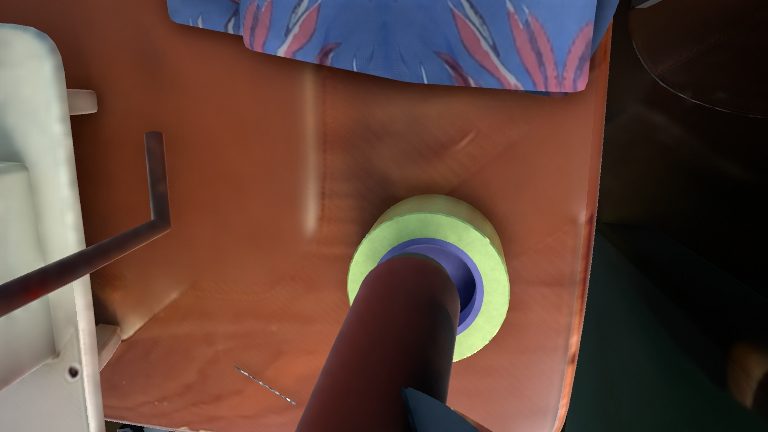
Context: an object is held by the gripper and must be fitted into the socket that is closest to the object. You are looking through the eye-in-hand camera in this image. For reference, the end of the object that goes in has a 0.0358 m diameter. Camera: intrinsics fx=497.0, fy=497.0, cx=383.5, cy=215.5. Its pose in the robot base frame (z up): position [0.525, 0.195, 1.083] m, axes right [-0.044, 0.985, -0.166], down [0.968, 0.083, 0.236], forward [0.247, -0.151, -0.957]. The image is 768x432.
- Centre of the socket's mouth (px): (426, 291)
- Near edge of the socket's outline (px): (438, 245)
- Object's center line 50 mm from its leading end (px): (391, 358)
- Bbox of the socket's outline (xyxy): [377, 244, 476, 336]
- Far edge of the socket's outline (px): (414, 335)
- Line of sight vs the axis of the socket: 23 degrees
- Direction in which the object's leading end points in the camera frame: [0.17, -0.21, 0.96]
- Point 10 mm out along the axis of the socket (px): (423, 301)

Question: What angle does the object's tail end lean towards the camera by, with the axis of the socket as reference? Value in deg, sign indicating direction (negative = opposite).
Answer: +1

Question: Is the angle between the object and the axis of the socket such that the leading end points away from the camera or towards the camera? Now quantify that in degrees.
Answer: Away, 1 degree

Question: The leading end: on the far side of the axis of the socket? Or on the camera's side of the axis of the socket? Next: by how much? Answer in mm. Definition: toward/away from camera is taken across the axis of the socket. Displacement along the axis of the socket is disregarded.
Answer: Camera's side, 2.9 mm

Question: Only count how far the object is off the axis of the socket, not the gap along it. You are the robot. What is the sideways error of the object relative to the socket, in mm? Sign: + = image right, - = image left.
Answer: -5.2 mm

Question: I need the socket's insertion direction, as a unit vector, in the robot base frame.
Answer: [0.00, 0.00, -1.00]

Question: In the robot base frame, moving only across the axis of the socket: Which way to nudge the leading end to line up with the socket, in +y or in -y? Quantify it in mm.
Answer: +y, 4.6 mm
